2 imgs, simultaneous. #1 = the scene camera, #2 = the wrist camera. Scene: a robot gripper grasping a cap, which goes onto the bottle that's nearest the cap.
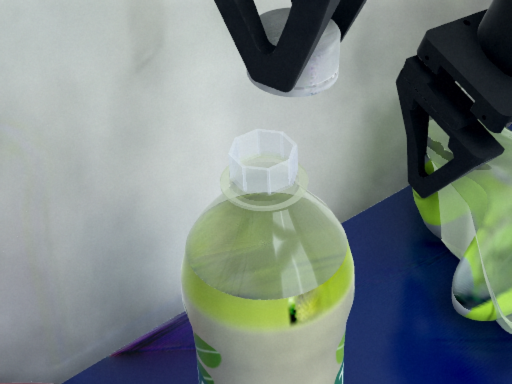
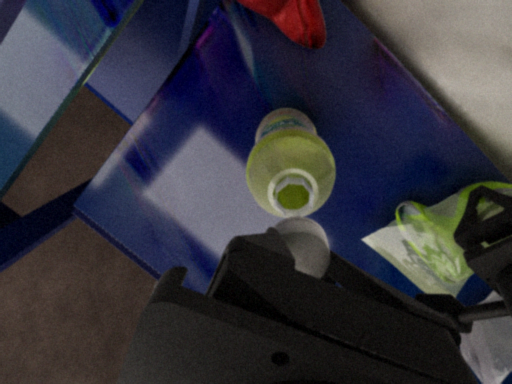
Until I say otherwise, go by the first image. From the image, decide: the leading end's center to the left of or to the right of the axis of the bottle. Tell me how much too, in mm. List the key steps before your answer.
Leading end at [292, 70], bottle at [262, 149]
Gap along the axis ≈ 33.7 mm
Pushed straight on, it lands at [294, 149]
Its miss has a component of 32.3 px to the right
Scale that way ≈ 2.83 px/mm
Offset = 32.3 / 2.83 = 11.4 mm
Answer: 11.4 mm right
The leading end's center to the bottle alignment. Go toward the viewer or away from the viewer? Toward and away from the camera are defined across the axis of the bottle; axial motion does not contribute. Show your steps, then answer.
The first image: leading end at [292, 70], bottle at [262, 149]
The second image: leading end at [296, 243], bottle at [293, 200]
Let g be the gap along the axis, d the offset away from the first image's camera, and s the offset to the right in the first image
s ≈ 11.4 mm
In the first image it looks 25.8 mm out along the axis: 0.79 g + 0.61 d - 0.01 s = 25.8
In the second image it looks -0.5 mm across the axis (right is positive): 1.0 d + 0.06 s = -0.5
Solving: g = 33.7 mm, d = -1.2 mm
Answer: away
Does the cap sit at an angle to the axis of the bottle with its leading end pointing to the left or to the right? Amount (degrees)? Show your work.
Leading end at [292, 70]
10 mm back along its center line: [293, 45]
If it were straight, that would be at [291, 45]
The difference has a component of 1.9 px to the right
At about 3.03 px/mm, that's 1.9 / 3.03 = 0.6 mm
Its rear end leans asin(0.6 / 10) = 3° that way, so its leading end points to the left
Answer: 3° left
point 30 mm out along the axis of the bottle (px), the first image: [258, 79]
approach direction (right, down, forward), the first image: [0.05, 0.77, 0.64]
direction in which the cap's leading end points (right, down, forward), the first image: [-0.02, 0.77, 0.64]
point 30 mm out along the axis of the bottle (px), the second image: [295, 220]
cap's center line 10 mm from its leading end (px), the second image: [297, 253]
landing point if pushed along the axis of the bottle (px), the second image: [294, 218]
